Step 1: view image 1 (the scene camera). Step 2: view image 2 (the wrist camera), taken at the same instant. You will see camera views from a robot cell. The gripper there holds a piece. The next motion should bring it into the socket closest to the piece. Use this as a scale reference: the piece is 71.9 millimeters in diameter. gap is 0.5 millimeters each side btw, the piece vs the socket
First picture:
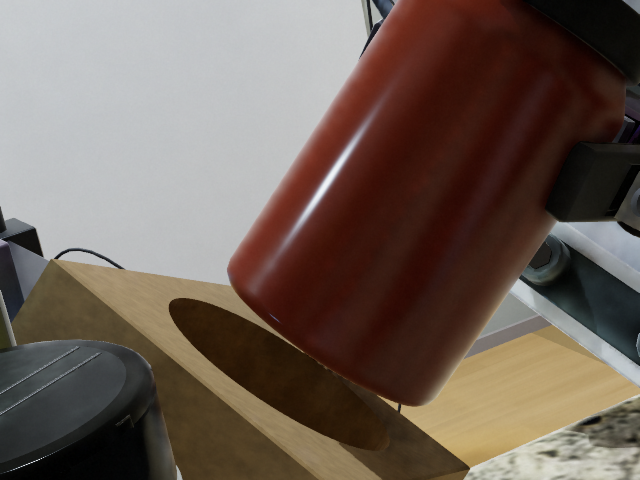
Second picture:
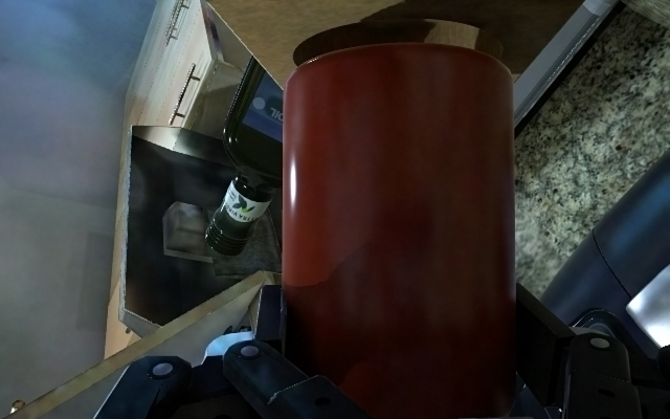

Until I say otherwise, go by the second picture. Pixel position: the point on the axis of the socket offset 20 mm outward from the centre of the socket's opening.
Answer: (395, 116)
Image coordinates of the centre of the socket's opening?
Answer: (395, 60)
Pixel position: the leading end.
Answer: (395, 78)
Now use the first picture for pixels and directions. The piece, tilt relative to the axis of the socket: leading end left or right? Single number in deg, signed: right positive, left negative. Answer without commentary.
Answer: 0
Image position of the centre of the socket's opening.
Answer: (280, 371)
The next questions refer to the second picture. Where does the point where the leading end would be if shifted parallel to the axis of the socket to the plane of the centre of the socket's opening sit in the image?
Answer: (395, 43)
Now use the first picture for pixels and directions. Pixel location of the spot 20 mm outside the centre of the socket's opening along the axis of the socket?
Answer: (318, 312)
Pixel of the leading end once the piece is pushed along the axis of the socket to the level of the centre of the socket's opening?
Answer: (303, 371)
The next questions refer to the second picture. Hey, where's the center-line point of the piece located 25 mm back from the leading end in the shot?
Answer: (395, 155)
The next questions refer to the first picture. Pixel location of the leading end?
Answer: (324, 339)
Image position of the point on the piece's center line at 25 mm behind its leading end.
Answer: (372, 268)
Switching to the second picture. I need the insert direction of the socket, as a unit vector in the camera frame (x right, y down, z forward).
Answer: [0.01, -1.00, 0.02]
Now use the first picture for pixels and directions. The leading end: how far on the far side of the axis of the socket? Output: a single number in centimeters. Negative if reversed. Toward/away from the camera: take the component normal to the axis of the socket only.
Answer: 1.5
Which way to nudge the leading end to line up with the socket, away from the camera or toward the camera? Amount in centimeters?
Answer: Toward, 1.5 cm
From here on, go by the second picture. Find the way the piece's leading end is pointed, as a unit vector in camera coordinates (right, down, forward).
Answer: [0.00, -1.00, 0.03]
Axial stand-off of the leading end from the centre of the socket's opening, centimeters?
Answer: 1.1 cm
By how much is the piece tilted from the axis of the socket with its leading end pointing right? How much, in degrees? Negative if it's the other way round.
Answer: 0
